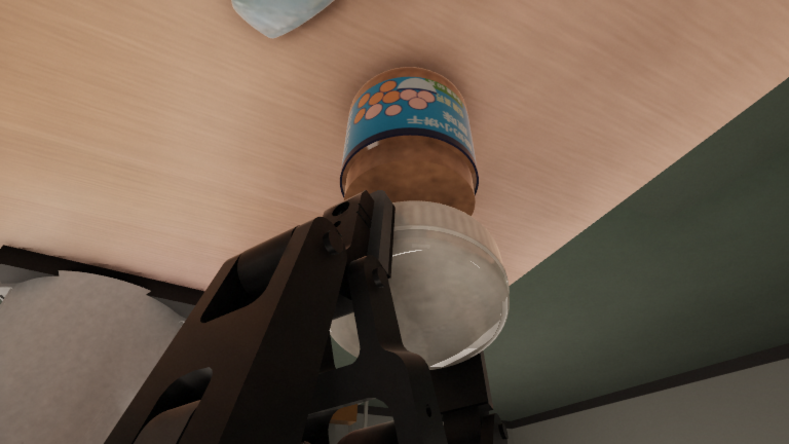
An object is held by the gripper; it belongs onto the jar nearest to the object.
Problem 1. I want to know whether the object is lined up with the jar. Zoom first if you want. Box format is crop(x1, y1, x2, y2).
crop(260, 80, 580, 400)
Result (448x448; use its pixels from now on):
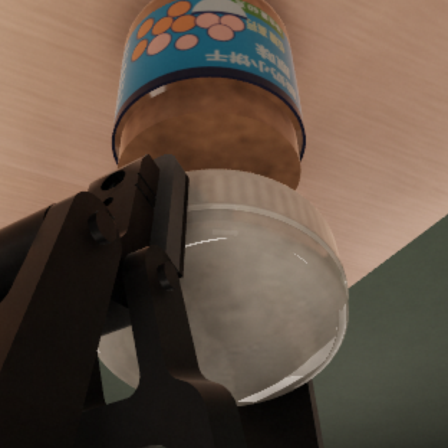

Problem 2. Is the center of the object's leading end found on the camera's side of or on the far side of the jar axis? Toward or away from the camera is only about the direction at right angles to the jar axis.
camera's side

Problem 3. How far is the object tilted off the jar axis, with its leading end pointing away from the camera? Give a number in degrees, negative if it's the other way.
16
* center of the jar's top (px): [208, 179]
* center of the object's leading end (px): [213, 270]
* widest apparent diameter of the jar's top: 184 px
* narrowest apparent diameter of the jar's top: 119 px
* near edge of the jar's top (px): [206, 111]
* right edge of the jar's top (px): [301, 178]
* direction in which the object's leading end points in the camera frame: [0.02, -0.59, 0.81]
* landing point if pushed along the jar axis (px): [211, 171]
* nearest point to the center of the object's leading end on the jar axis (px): [209, 277]
